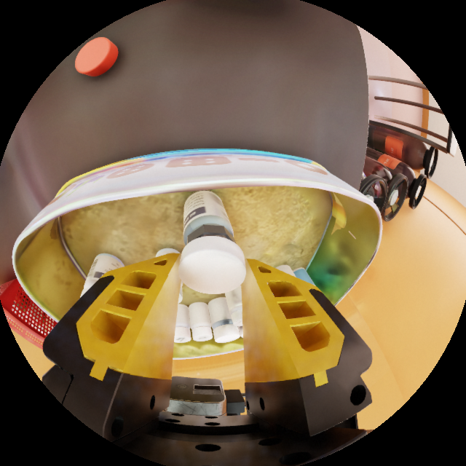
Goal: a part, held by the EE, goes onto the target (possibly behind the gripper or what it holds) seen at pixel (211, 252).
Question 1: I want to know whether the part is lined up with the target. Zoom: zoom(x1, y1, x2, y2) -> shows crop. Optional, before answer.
zoom(150, 200, 260, 310)
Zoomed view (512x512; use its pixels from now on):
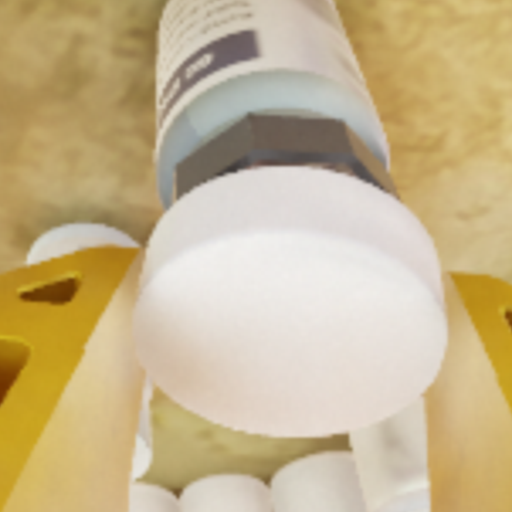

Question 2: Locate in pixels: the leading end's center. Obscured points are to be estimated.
[291, 280]

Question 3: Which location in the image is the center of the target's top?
[286, 242]

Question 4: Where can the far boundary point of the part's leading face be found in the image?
[309, 369]

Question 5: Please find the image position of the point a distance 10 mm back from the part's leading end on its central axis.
[288, 349]

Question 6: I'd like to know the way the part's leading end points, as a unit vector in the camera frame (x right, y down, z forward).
[-0.06, -0.59, 0.80]

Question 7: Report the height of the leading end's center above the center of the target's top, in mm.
4

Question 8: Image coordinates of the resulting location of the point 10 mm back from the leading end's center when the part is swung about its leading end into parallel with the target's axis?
[305, 349]

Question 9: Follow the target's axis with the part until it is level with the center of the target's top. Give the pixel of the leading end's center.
[287, 256]

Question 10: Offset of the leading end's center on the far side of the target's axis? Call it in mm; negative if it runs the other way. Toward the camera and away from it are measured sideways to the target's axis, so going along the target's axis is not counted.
+2

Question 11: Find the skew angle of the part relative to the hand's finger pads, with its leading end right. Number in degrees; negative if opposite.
-0.3

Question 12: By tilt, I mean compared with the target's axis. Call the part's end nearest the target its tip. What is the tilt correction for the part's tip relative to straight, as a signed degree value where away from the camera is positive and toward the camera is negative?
-1.8°

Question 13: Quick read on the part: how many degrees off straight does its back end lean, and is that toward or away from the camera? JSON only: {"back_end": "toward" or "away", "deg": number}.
{"back_end": "toward", "deg": 1.8}

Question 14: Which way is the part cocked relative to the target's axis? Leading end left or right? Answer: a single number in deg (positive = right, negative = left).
+10.0

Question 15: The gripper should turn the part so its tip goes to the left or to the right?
So the tip goes to the left.
